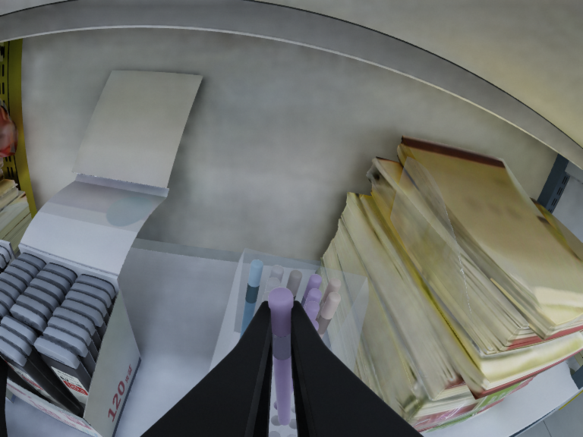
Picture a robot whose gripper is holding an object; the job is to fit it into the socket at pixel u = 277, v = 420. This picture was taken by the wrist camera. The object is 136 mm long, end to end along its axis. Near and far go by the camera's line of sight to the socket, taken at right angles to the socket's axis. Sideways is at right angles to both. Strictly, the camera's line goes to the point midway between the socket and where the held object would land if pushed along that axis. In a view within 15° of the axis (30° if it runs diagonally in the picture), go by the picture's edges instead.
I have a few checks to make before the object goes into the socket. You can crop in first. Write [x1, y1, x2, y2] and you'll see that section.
[240, 337, 340, 437]
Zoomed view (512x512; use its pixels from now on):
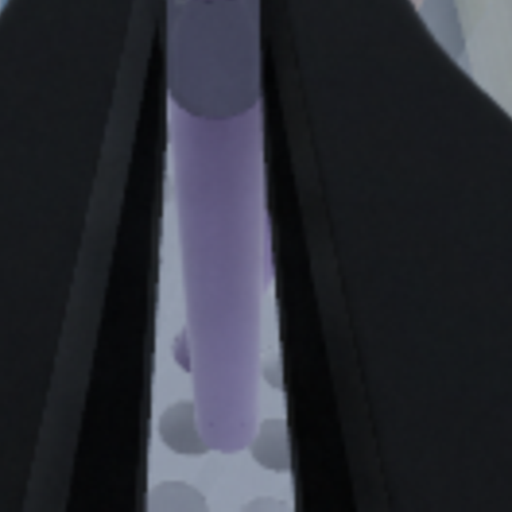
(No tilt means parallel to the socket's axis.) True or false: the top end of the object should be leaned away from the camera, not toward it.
True
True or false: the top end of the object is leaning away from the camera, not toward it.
False
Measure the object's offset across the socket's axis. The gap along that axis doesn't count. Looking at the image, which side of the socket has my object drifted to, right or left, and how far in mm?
Right, 5 mm
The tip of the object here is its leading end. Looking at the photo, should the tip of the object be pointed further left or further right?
It should be pointed further left.
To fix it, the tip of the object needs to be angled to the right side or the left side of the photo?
It needs to be angled to the left side.
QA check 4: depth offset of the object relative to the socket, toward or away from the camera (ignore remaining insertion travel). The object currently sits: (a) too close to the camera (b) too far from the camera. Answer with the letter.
a
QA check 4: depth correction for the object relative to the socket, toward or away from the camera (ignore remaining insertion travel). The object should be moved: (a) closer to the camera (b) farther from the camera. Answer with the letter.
b
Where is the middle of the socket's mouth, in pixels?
(190, 427)
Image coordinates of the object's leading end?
(227, 428)
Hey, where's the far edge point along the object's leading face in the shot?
(241, 403)
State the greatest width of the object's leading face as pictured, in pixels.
63
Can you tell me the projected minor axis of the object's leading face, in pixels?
54
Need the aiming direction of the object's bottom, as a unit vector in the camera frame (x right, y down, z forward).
[-0.01, 0.85, 0.53]
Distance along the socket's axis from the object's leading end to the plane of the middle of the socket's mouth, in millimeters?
18 mm
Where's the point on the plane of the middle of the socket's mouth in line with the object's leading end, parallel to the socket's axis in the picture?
(204, 464)
